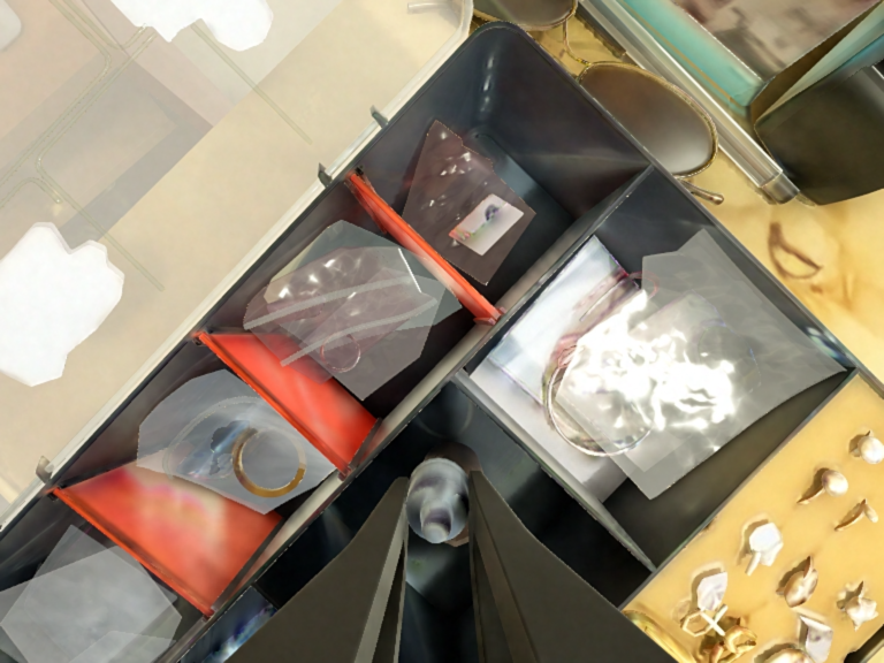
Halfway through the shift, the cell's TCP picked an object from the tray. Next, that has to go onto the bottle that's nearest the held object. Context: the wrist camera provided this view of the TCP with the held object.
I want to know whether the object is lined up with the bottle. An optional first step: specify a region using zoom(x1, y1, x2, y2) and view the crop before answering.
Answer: zoom(310, 360, 500, 550)
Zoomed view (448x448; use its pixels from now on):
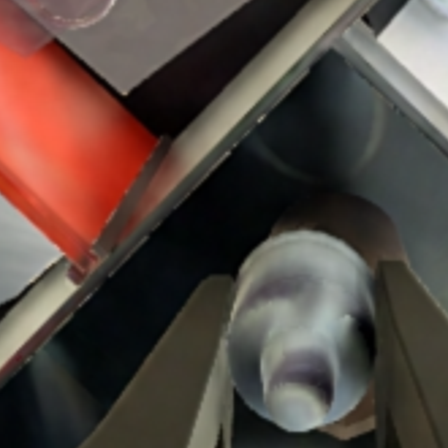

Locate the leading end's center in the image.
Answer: (306, 301)

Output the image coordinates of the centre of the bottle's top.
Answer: (345, 385)

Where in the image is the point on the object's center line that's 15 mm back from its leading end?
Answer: (302, 366)

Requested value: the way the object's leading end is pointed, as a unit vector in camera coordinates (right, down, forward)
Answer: [0.02, -0.04, 1.00]

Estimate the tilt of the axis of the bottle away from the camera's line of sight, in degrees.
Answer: 27.7°

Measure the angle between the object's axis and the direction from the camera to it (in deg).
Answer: 23.4°

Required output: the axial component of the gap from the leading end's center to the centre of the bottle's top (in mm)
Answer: 0.9 mm

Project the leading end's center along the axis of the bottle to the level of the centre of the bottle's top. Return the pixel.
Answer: (306, 298)

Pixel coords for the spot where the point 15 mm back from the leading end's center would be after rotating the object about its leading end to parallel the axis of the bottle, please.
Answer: (305, 366)

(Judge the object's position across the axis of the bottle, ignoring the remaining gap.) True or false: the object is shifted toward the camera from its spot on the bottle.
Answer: True

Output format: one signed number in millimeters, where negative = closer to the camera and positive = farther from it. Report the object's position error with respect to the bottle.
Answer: -10.3

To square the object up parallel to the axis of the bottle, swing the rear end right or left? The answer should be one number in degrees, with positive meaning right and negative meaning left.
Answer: +1.2

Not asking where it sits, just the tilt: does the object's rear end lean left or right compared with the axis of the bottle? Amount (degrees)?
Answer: left, 1.2°
